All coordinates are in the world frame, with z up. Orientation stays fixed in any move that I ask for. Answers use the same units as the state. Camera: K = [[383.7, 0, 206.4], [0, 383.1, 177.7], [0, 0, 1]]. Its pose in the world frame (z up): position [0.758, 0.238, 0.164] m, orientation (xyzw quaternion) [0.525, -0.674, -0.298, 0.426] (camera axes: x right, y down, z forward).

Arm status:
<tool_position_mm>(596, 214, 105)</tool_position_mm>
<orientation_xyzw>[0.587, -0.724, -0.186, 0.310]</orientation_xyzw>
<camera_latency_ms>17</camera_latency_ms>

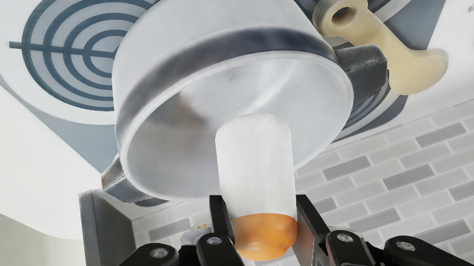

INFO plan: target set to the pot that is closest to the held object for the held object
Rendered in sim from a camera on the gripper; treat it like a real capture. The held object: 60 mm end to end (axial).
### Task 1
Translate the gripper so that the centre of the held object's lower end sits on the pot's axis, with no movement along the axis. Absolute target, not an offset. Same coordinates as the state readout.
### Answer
(573, 218, 105)
